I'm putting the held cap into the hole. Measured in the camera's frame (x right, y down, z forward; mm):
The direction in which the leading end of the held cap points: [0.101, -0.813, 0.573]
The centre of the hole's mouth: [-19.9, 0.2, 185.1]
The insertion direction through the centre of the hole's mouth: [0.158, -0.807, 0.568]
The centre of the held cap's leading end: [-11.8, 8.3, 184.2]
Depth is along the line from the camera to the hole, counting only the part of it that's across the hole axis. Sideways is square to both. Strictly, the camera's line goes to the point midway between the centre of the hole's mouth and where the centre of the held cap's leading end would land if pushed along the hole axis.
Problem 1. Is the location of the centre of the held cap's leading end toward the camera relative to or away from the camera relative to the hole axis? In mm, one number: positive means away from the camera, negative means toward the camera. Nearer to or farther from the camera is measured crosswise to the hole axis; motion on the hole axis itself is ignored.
2.0
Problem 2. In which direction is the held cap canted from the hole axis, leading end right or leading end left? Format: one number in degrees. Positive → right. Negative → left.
-3.2
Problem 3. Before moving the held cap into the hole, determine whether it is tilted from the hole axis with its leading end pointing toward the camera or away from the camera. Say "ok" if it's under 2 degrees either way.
ok
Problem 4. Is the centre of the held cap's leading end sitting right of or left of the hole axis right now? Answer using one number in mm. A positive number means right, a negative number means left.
9.8
